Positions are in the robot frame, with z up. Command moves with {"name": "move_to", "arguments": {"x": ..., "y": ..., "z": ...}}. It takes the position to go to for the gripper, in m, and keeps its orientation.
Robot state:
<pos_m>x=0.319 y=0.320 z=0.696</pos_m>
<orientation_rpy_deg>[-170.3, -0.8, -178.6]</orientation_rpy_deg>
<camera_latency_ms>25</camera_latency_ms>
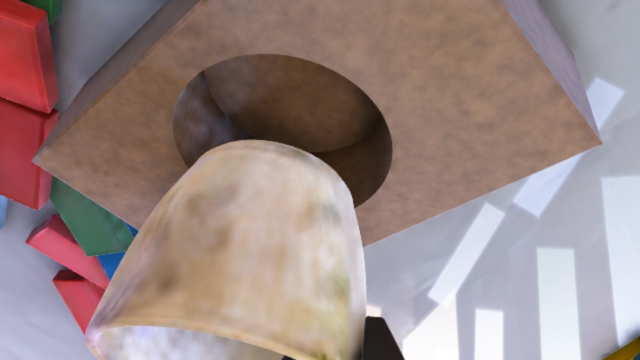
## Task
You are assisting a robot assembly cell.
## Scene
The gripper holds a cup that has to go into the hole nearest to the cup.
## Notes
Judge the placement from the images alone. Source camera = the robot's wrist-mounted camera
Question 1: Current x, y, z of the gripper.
x=0.319 y=0.320 z=0.696
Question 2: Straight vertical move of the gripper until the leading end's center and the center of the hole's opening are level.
{"name": "move_to", "arguments": {"x": 0.319, "y": 0.320, "z": 0.687}}
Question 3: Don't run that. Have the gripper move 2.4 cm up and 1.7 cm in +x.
{"name": "move_to", "arguments": {"x": 0.336, "y": 0.320, "z": 0.720}}
